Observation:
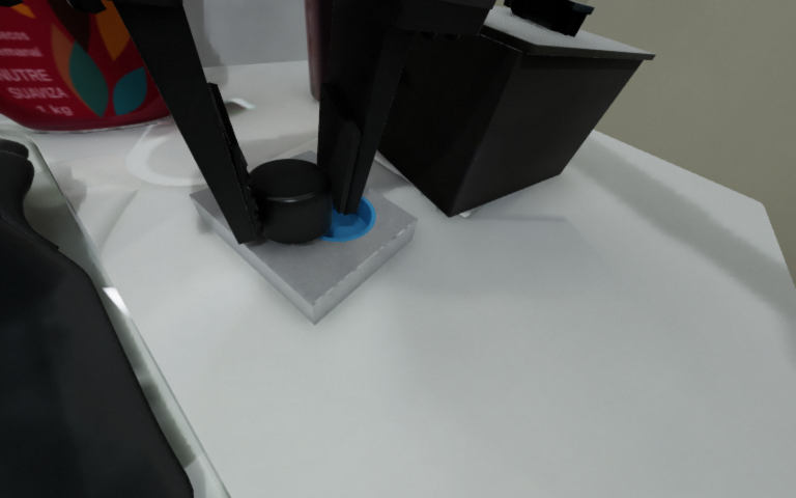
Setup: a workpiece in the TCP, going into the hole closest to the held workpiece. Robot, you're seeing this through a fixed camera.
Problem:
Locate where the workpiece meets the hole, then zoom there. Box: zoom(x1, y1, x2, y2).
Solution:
zoom(150, 70, 430, 350)
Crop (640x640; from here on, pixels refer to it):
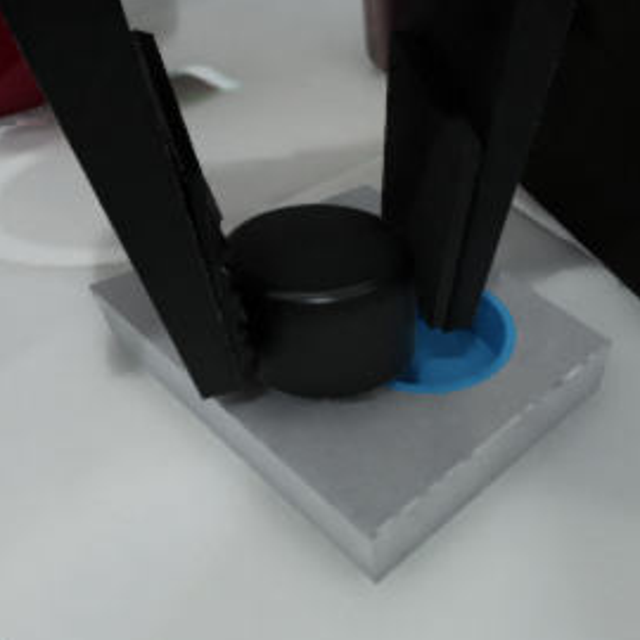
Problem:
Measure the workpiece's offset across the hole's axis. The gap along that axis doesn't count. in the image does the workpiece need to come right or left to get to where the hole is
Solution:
right
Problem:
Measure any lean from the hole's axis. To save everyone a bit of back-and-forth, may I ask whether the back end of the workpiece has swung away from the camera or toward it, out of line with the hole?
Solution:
Away
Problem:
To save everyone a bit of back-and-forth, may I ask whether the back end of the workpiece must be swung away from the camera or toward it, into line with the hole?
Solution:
Toward
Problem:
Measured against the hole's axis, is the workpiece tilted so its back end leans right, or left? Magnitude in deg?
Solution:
1° left
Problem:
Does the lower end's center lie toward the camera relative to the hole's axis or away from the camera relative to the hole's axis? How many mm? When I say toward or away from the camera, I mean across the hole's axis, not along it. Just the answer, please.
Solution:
7.4 mm toward
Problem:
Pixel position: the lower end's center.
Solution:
(334, 343)
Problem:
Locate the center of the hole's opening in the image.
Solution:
(427, 327)
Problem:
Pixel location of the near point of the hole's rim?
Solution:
(435, 385)
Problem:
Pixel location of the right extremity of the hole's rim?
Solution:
(505, 325)
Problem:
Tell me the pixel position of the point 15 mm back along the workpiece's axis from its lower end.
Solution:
(323, 282)
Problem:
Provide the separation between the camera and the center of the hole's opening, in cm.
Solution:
14.3 cm
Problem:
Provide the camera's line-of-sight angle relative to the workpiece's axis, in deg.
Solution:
50
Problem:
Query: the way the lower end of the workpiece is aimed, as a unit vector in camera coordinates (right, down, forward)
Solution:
[-0.14, 0.69, 0.71]
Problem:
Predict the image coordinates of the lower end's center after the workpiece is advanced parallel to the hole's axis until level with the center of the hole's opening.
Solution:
(335, 353)
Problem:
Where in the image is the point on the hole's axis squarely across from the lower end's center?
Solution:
(427, 317)
